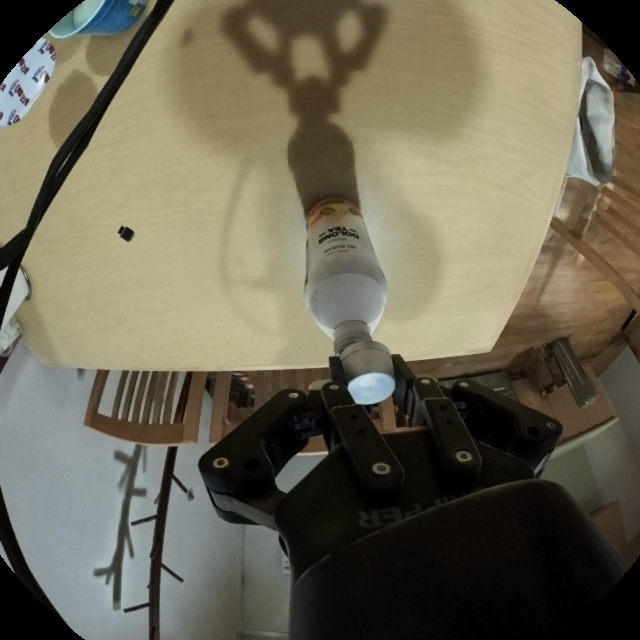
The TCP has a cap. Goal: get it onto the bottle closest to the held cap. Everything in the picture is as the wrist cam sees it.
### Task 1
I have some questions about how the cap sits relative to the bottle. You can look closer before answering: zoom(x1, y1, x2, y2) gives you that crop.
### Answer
zoom(320, 290, 430, 400)
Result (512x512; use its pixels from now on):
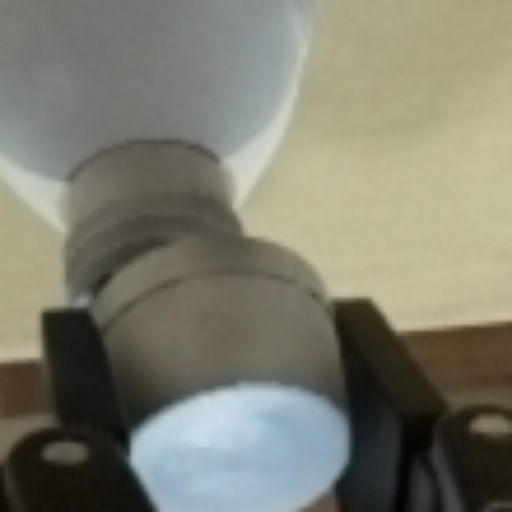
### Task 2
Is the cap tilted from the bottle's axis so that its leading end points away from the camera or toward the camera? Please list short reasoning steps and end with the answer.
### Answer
If it were straight, the cap would be seen about 55° from end-on
It's seen about 47° from end-on
Its rear end leans 55 - 47 = 8° toward the camera, so its leading end points away from the camera
Final answer: Away
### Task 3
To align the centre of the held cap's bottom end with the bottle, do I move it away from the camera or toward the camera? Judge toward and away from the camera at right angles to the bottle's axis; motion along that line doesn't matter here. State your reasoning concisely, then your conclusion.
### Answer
Leading end at (207, 327), bottle at (162, 313)
Gap along the axis ≈ 8.0 mm
Pushed straight on, it lands at (200, 279)
Its miss has a component of 28.1 px toward the camera
Scale that way ≈ 4.35 px/mm
Offset = 28.1 / 4.35 = 6.5 mm
Final answer: Away
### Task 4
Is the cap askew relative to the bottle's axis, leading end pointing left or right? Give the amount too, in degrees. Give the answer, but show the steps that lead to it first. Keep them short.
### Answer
Leading end at (207, 327)
20 mm back along its center line: (230, 444)
If it were straight, that would be at (227, 457)
The difference has a component of 4.6 px right
At about 8.23 px/mm, that's 4.6 / 8.23 = 0.6 mm
Its rear end leans asin(0.6 / 20) = 2° that way, so its leading end points left
Final answer: Left, 2°
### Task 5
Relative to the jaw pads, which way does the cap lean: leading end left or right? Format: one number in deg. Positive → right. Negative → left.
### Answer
0
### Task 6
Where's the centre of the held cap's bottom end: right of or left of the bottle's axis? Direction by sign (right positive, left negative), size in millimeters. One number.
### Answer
+5.8
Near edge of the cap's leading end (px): (195, 235)
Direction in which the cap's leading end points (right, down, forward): [-0.02, -0.60, 0.80]
